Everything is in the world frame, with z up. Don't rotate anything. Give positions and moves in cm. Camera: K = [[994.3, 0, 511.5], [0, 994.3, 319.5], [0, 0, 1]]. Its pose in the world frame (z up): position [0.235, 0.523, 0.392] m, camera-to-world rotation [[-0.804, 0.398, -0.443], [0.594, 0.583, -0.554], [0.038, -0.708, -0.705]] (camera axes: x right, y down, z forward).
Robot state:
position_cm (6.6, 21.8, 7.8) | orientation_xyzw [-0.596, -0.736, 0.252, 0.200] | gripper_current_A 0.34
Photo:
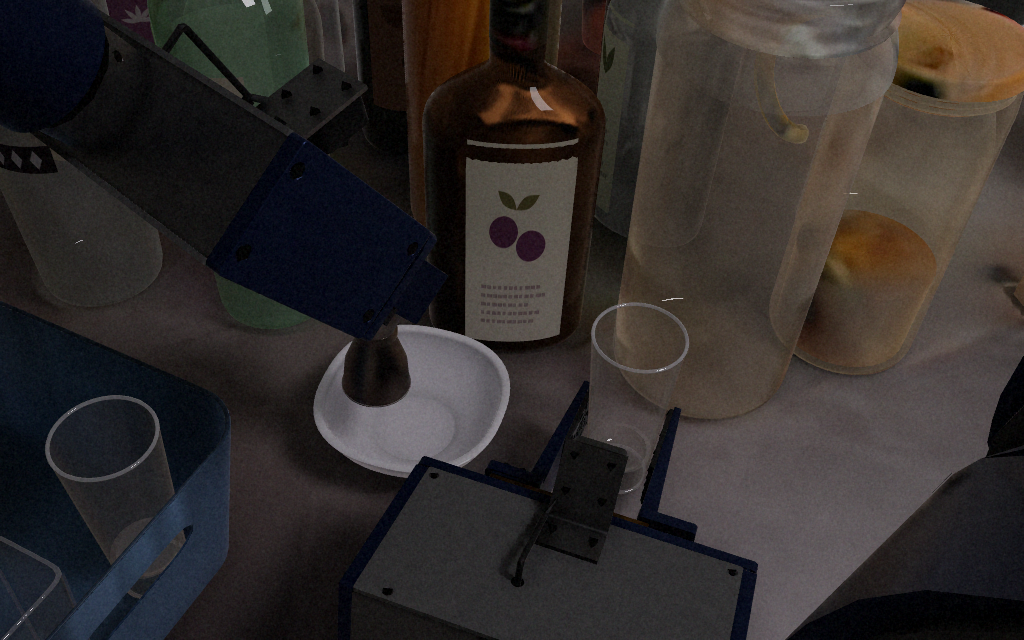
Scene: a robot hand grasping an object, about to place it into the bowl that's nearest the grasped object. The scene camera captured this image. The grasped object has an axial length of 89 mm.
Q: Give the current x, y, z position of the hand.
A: (6.6, 21.8, 7.8)
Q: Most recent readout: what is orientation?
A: [-0.596, -0.736, 0.252, 0.200]
